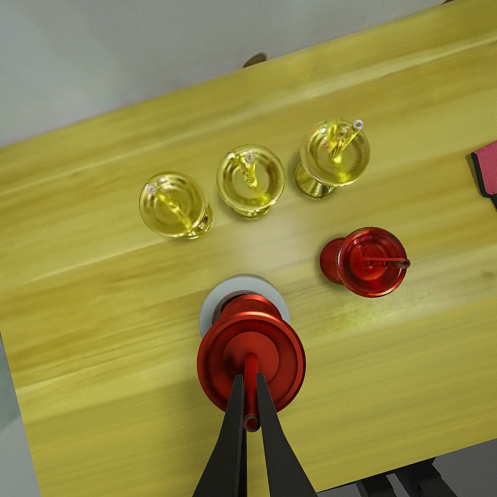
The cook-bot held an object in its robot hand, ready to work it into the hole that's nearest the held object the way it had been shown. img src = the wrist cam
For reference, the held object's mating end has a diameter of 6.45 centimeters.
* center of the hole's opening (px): (244, 322)
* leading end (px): (250, 326)
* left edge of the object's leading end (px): (218, 324)
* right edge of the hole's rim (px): (273, 325)
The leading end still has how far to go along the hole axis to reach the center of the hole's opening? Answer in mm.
Unclear from this far: probably 20 to 48 mm. A closer look would settle it.
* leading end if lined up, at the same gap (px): (243, 332)
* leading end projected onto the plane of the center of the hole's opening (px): (251, 317)
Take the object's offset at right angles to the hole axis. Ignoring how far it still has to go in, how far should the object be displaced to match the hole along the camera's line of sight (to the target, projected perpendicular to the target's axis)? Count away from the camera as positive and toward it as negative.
+6.6 mm
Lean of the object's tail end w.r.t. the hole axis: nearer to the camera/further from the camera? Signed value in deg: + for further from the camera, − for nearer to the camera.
+1
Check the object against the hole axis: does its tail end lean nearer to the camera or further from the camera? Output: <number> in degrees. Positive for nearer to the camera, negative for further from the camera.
-1
